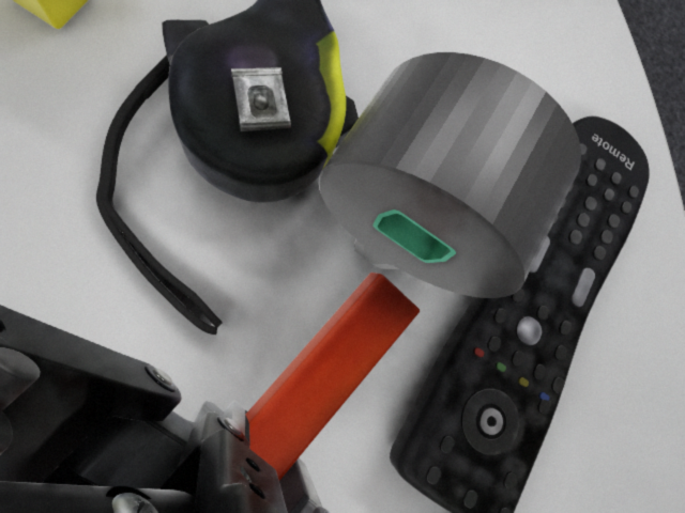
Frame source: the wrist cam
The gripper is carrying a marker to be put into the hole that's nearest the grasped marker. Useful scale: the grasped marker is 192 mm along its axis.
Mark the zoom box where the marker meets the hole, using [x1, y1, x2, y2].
[210, 70, 620, 480]
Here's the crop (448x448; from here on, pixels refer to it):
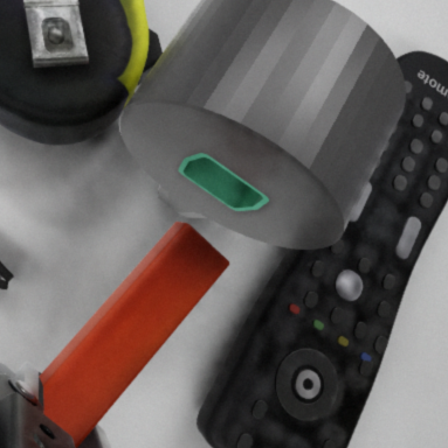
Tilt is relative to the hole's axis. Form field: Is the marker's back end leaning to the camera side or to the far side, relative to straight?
The back end leans 2° to the far side.
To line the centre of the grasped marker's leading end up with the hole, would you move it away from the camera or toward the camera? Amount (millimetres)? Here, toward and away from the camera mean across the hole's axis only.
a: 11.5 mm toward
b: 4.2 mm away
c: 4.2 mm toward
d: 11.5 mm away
c
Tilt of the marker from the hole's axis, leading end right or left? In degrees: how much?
10 degrees right
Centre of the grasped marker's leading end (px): [200, 243]
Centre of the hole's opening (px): [220, 184]
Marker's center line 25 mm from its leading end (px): [145, 307]
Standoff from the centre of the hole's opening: 18.0 mm
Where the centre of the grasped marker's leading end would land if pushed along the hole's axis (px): [228, 194]
